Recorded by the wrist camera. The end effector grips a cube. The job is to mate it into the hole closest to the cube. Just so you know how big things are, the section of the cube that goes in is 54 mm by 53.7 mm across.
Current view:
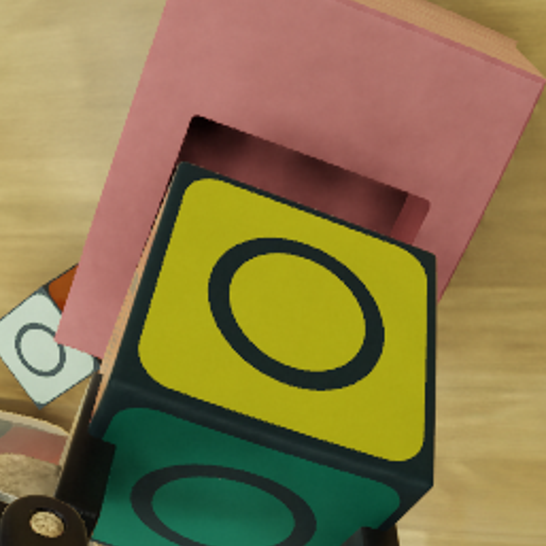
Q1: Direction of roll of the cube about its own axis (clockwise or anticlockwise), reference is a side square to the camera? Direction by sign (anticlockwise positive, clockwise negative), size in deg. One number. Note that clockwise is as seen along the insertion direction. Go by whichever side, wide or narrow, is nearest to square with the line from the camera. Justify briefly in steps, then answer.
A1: Across its leading end, its midline runs from (143, 249) to (381, 334)
Square to the camera, that would run from (139, 269) to (391, 316)
So it's rolled about 13° clockwise
=> -13
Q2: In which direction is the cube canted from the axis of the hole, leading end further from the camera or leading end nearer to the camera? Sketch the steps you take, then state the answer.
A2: Leading end at (265, 293)
50 mm back along its center line: (225, 495)
If it were straight, that would be at (255, 438)
The difference has a component of 68.1 px further from the camera
At about 4.58 px/mm, that's 68.1 / 4.58 = 14.9 mm
Its rear end leans asin(14.9 / 50) = 17° that way, so its leading end points nearer to the camera
=> nearer
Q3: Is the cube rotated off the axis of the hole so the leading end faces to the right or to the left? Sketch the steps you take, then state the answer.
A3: Leading end at (265, 293)
50 mm back along its center line: (225, 495)
If it were straight, that would be at (255, 438)
The difference has a component of 27.0 px to the left
At about 5.97 px/mm, that's 27.0 / 5.97 = 4.5 mm
Its rear end leans asin(4.5 / 50) = 5° that way, so its leading end points to the right
=> right
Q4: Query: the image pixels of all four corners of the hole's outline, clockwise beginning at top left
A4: (192, 113), (433, 202), (334, 399), (115, 324)
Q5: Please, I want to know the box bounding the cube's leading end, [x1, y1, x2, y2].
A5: [113, 156, 439, 402]
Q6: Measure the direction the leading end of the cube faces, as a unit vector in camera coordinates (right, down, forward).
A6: [0.21, -0.63, 0.75]
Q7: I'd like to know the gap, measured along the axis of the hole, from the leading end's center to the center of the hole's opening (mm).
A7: 12.9 mm
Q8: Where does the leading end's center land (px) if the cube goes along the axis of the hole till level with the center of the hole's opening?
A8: (267, 265)
